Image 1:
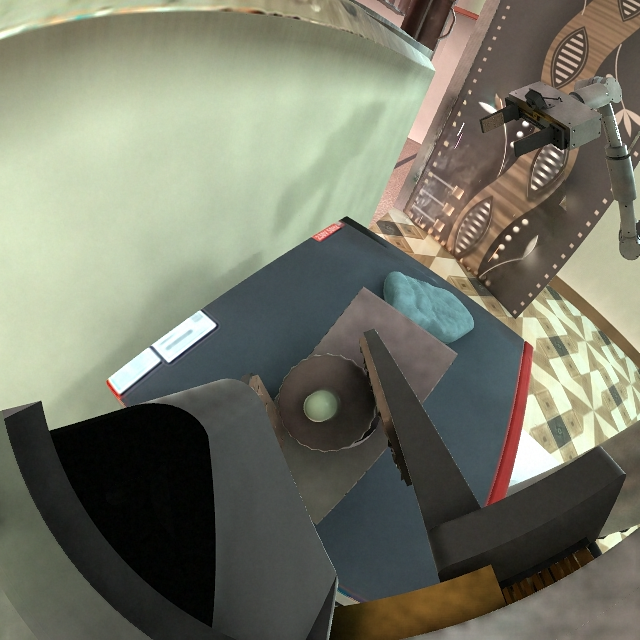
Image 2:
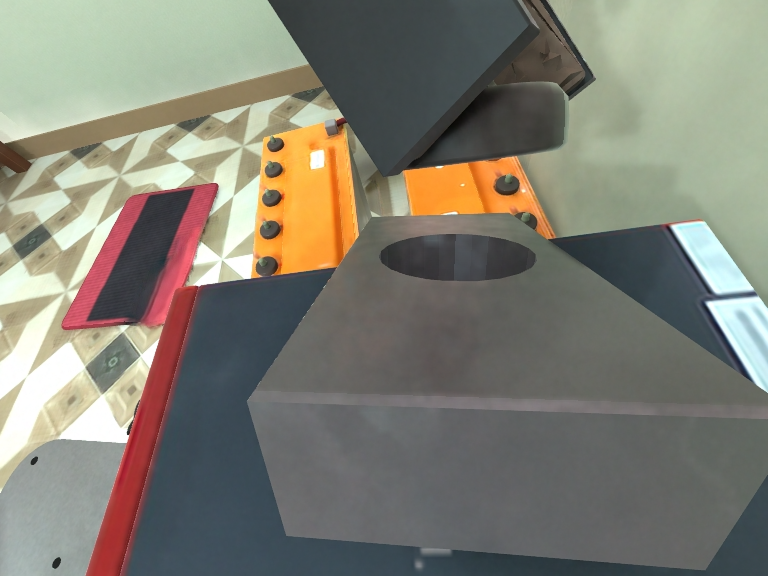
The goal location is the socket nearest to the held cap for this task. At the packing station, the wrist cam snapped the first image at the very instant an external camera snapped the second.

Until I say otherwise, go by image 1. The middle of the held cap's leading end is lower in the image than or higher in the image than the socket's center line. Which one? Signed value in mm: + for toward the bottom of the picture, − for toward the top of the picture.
-3
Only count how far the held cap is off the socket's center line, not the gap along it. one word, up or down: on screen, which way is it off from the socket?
up
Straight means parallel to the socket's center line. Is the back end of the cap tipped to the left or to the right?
right
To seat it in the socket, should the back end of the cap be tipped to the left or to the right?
left
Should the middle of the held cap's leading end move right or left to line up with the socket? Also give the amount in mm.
0 mm
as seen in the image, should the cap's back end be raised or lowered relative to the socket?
it should be raised.
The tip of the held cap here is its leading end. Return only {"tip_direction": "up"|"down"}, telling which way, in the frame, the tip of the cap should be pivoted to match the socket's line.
{"tip_direction": "down"}
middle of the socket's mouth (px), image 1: (339, 407)
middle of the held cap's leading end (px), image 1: (329, 401)
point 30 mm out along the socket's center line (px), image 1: (324, 409)
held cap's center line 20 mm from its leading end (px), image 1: (319, 406)
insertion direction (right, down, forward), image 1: [0.22, 0.24, 0.94]
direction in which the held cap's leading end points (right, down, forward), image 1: [0.18, 0.17, 0.97]
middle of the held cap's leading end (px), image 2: (468, 160)
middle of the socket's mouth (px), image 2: (454, 252)
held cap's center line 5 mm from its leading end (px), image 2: (468, 134)
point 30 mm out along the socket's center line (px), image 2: (459, 112)
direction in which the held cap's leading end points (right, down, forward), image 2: [0.13, 0.92, 0.36]
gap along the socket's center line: 21 mm
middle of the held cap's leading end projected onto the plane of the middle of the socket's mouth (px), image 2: (463, 254)
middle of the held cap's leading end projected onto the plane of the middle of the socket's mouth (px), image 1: (338, 401)
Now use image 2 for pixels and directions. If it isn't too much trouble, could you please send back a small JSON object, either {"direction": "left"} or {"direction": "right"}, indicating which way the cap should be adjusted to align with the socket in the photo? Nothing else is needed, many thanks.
{"direction": "left"}
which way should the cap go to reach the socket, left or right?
left
